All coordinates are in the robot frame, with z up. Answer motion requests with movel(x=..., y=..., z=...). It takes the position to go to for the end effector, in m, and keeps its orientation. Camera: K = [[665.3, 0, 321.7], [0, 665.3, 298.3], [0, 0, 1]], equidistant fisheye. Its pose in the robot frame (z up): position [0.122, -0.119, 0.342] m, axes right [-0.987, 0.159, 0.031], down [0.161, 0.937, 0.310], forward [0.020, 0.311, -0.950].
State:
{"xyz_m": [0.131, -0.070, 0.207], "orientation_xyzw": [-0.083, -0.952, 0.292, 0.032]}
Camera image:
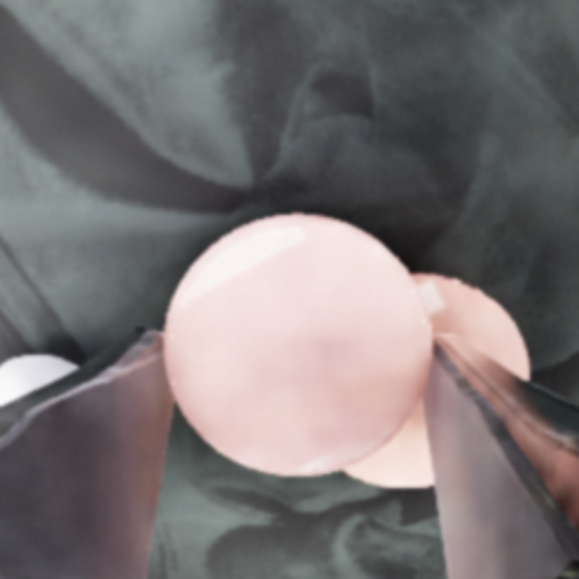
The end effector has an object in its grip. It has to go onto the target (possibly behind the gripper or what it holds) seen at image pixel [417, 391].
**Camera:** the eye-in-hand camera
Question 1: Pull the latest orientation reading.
[-0.083, -0.952, 0.292, 0.032]

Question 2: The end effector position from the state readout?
[0.131, -0.070, 0.207]

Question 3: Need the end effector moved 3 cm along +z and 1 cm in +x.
movel(x=0.141, y=-0.070, z=0.237)
